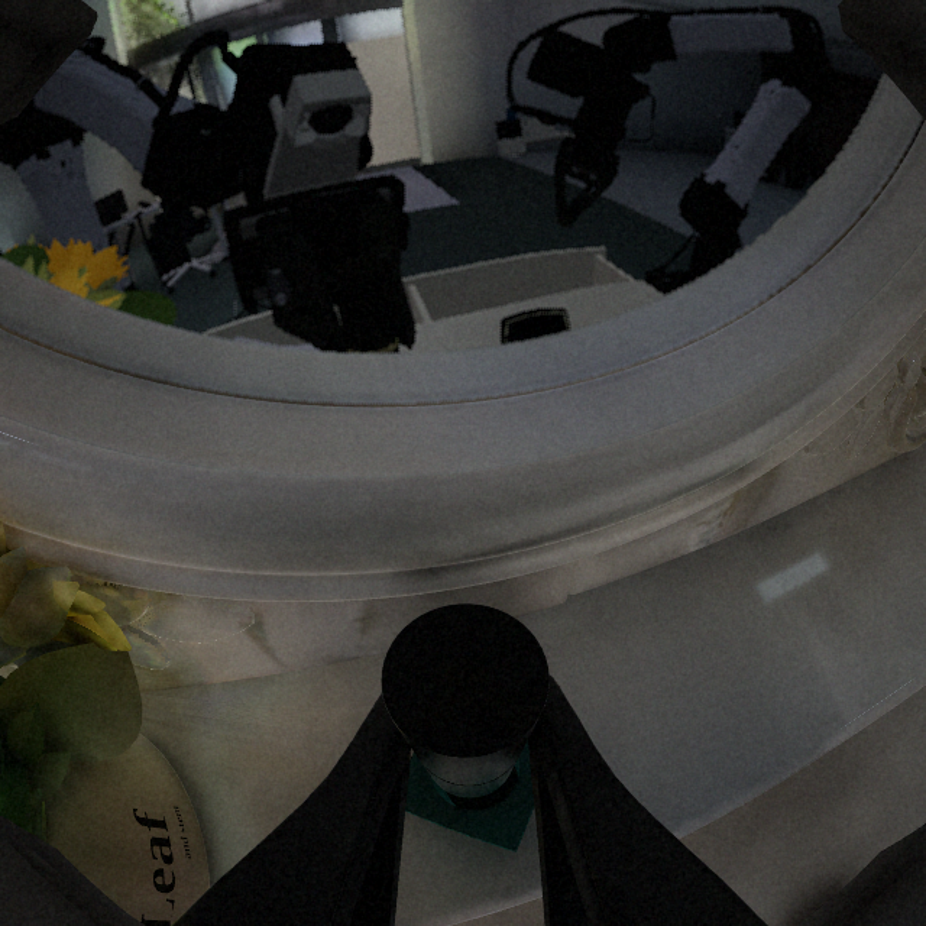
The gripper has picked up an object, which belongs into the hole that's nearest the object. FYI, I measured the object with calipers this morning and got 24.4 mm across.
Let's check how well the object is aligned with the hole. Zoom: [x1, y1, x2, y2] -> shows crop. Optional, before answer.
[360, 640, 580, 860]
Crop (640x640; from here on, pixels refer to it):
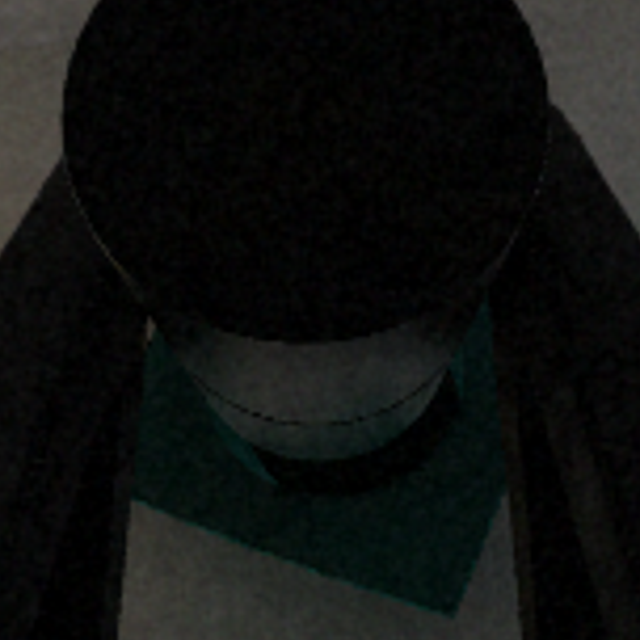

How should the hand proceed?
Tilt the object's back end 4 deg left, pivoting on its leading end. Shift the object 1.2 mm right and 3.2 mm down in the image. Then guide it straight in.
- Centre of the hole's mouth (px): (332, 375)
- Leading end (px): (319, 343)
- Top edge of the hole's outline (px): (331, 256)
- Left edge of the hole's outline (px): (203, 375)
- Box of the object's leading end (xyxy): [193, 228, 446, 461]
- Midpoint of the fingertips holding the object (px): (318, 161)
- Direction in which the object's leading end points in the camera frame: [0.02, 0.71, 0.70]
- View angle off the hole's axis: 9 deg

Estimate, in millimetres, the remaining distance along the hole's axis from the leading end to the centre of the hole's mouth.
Hard to tell when looking along the axis: roughly 0 to 6 mm. A side view would settle it.
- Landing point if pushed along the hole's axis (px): (320, 344)
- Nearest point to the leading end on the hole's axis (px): (332, 373)
